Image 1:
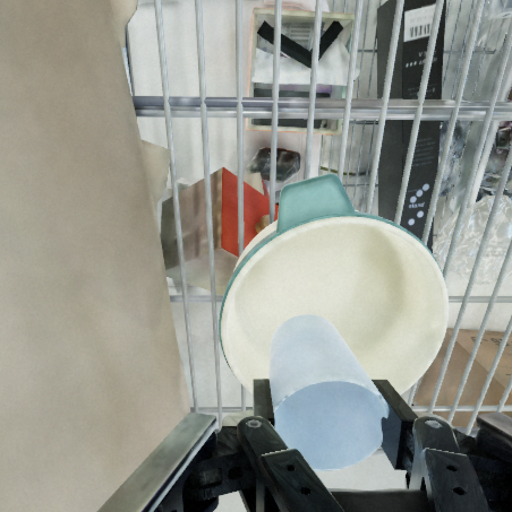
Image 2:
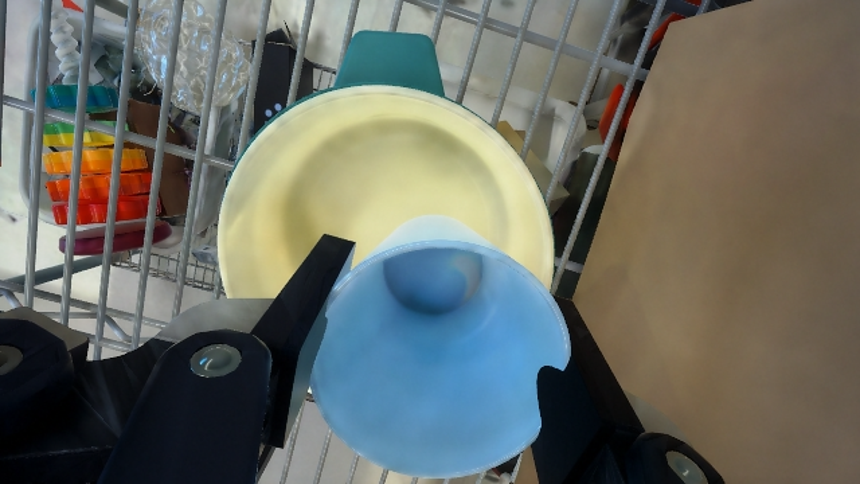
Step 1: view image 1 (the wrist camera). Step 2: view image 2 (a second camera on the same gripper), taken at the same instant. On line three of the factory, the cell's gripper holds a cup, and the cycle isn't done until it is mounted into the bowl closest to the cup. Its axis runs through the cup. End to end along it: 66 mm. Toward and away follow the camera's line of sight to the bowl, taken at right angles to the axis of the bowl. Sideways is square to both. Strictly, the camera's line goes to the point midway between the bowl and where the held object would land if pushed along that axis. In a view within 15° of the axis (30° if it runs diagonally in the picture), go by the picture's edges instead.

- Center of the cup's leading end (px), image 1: [304, 344]
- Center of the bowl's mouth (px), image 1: [334, 334]
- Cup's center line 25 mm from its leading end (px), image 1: [311, 370]
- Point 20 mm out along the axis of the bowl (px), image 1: [343, 353]
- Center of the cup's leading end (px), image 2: [433, 266]
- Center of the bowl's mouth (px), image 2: [386, 265]
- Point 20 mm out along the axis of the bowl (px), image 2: [379, 283]
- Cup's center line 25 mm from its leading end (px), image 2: [434, 290]
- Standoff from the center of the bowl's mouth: 2 mm
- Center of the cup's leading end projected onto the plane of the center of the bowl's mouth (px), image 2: [433, 264]
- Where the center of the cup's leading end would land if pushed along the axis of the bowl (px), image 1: [304, 342]

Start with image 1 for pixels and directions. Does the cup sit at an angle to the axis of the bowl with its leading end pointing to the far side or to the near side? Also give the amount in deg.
0.2° to the far side

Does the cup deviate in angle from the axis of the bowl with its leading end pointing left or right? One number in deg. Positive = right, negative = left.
0.2
